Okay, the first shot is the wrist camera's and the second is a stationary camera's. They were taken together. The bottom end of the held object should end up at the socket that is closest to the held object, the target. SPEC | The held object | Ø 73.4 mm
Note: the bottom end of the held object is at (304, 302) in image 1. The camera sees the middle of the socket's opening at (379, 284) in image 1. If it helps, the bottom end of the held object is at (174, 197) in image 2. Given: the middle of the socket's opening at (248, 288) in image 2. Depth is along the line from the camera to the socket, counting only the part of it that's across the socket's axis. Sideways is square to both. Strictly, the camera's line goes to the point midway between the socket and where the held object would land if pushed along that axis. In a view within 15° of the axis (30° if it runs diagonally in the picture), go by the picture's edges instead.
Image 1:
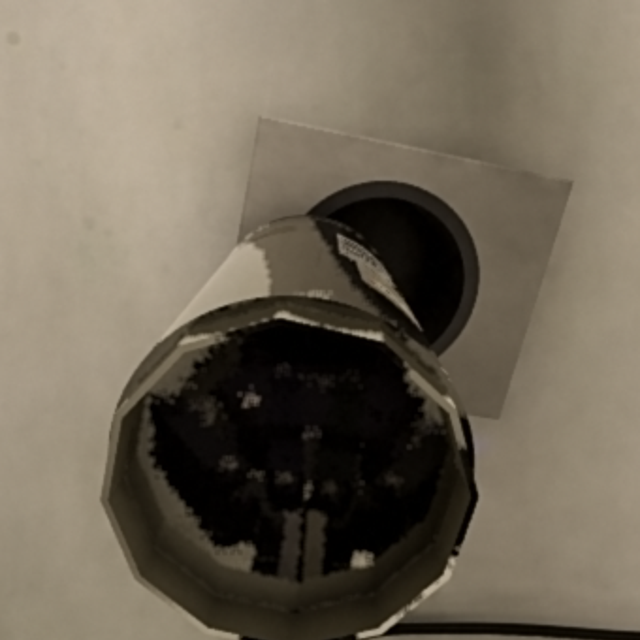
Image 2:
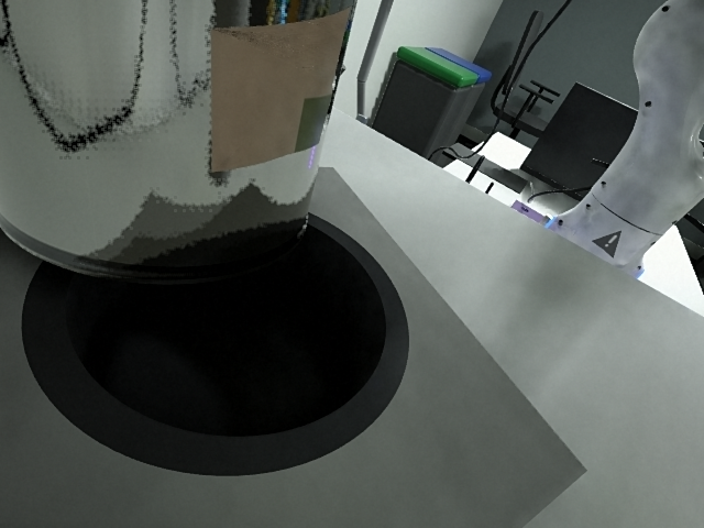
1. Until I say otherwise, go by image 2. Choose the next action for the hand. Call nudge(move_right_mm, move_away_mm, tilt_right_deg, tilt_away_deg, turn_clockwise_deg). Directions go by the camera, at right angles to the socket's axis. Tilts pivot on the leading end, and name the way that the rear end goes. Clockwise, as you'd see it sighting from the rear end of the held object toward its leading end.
nudge(21.1, -25.8, 2, -5, 0)
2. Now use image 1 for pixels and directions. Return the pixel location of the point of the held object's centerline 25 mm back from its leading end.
(302, 321)
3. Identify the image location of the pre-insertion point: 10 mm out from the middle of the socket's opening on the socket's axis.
(384, 291)
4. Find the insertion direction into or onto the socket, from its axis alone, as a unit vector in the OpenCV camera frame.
[-0.07, -0.25, 0.97]
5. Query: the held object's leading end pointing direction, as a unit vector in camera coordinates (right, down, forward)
[0.03, -0.24, 0.97]
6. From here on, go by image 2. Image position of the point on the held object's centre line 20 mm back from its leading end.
(174, 124)
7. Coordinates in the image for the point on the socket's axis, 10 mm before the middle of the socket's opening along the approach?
(255, 260)
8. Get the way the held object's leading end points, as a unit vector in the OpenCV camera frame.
[-0.26, 0.79, 0.55]
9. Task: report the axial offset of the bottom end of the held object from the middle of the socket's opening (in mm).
7
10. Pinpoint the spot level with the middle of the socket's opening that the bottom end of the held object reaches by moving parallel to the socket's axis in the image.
(173, 216)
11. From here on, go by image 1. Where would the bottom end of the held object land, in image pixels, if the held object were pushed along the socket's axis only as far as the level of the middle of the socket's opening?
(303, 298)
